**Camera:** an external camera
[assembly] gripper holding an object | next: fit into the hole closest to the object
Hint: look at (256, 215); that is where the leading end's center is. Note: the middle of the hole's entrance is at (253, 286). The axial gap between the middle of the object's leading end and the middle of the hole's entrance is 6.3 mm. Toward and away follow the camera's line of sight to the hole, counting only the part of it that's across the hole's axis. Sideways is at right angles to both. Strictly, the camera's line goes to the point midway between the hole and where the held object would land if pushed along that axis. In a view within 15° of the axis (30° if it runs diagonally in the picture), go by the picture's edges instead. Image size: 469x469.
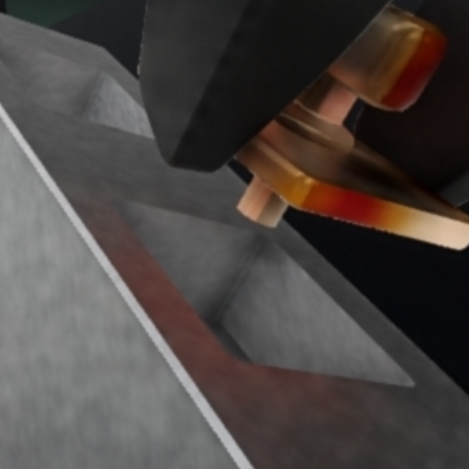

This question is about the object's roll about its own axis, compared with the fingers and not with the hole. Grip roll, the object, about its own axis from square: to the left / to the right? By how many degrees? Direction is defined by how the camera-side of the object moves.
Right, 4°

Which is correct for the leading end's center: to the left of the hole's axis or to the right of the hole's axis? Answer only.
Left

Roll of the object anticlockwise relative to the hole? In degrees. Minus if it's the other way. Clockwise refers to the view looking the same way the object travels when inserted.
3

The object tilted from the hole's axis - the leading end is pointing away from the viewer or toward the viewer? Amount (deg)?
Toward, 1°

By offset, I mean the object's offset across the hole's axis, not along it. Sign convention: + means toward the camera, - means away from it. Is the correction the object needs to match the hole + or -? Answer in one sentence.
The correction is -.

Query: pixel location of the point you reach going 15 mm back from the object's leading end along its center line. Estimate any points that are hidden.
(353, 50)

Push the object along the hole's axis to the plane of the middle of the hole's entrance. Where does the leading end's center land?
(221, 276)

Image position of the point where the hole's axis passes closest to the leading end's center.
(289, 226)
